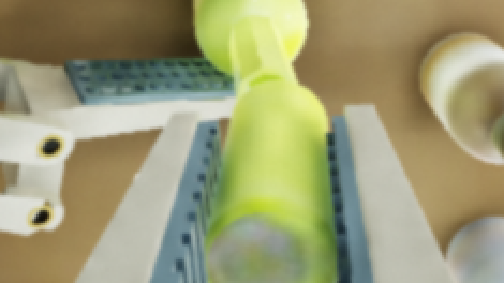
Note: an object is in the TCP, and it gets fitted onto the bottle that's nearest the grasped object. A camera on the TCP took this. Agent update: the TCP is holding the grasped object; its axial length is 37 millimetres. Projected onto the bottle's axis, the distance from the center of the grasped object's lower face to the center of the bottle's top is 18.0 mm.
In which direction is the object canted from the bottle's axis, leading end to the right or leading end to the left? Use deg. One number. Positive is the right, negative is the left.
8
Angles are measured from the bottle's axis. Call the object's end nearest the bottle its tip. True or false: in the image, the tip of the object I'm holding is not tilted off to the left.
True
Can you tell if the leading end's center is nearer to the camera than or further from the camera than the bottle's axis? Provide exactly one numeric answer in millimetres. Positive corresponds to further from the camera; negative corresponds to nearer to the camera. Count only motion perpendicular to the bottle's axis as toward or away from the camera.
-3.4
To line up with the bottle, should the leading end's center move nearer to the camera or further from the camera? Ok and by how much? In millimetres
Further, 3.4 mm
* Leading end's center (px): (278, 122)
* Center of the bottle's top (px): (268, 96)
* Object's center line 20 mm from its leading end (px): (275, 188)
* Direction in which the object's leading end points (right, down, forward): [0.05, -0.27, 0.96]
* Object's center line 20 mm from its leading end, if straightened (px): (296, 187)
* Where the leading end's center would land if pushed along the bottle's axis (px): (267, 80)
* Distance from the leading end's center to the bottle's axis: 3.4 mm
